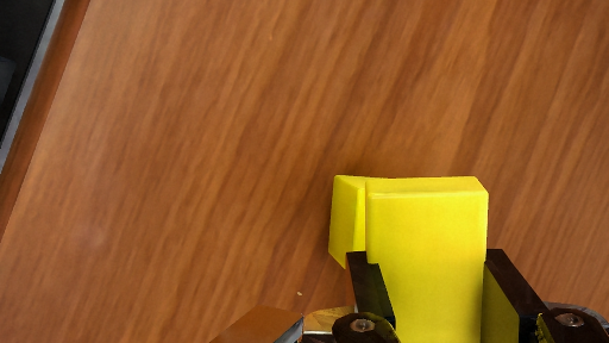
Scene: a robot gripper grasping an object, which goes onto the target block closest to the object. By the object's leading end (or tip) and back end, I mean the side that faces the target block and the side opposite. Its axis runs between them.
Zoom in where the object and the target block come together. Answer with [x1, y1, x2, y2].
[220, 73, 490, 343]
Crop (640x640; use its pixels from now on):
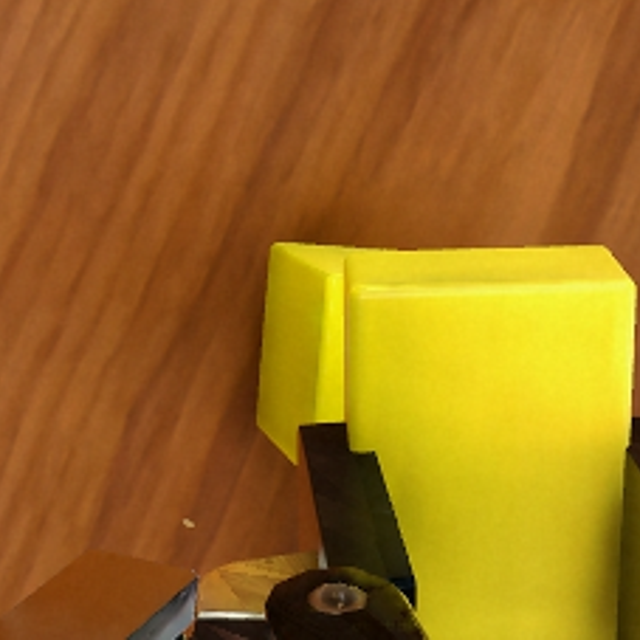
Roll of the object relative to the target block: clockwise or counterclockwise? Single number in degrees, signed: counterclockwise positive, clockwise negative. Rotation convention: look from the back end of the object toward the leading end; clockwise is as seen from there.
8
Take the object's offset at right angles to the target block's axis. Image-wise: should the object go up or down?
Up
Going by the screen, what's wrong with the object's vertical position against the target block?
It's low
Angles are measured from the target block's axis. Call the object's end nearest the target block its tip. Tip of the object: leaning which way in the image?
Right
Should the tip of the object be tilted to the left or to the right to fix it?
The tip should be tilted to the left.
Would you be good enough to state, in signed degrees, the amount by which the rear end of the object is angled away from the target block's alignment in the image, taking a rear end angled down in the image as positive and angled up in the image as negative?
+6°
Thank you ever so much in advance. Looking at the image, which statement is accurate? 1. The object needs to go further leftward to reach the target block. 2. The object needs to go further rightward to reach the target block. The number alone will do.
2
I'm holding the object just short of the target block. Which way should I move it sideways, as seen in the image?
Right.
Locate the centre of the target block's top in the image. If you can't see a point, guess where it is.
(418, 385)
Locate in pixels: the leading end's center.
(470, 504)
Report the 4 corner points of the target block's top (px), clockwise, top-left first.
(328, 272), (530, 284), (505, 492), (305, 487)
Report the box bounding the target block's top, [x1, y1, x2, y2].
[305, 272, 530, 492]
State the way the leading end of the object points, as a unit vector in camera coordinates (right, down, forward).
[-0.01, -0.24, 0.97]
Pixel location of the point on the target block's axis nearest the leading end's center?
(527, 458)
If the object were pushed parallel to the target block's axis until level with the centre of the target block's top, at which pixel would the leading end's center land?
(370, 422)
